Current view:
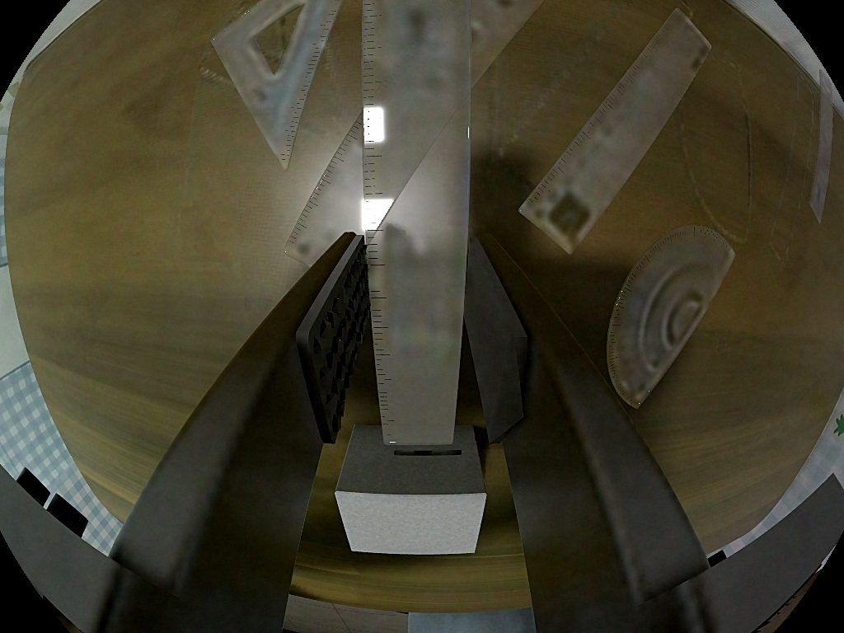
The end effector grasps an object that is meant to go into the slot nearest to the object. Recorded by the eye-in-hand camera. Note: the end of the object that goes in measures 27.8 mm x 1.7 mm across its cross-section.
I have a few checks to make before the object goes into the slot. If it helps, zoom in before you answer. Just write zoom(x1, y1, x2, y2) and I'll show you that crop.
zoom(270, 220, 590, 540)
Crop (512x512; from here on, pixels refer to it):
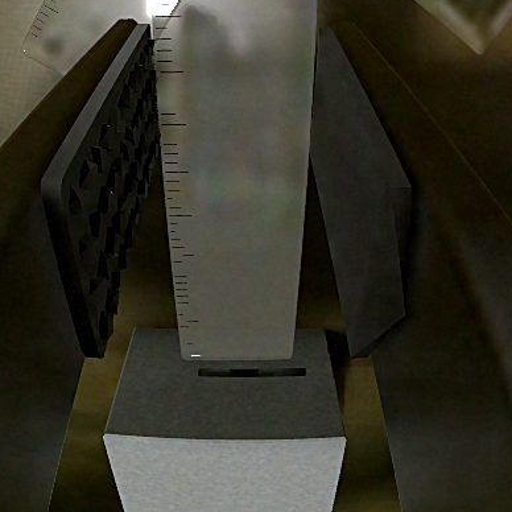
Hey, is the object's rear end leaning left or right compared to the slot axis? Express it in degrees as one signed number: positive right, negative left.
0
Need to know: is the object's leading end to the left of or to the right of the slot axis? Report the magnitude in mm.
Left, 4 mm
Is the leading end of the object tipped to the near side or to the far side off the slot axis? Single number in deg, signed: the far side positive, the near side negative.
9
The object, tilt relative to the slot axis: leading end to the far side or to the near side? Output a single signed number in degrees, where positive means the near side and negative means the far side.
-9
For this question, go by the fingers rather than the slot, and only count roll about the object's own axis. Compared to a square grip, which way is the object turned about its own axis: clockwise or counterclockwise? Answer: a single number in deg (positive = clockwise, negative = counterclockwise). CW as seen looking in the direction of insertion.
1
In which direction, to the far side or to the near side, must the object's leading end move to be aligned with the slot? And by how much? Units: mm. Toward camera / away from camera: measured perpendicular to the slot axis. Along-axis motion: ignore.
Far side, 6 mm
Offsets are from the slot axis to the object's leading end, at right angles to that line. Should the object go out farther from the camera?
Yes
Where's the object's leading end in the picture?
(236, 359)
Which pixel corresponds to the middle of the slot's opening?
(252, 372)
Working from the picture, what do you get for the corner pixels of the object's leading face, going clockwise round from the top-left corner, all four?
(184, 355), (288, 357), (289, 362), (183, 360)
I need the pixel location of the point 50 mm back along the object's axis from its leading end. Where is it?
(234, 192)
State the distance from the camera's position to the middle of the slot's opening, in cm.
14.6 cm
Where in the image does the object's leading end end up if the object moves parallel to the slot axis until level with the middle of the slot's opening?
(236, 386)
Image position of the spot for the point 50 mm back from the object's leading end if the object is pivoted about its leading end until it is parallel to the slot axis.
(233, 175)
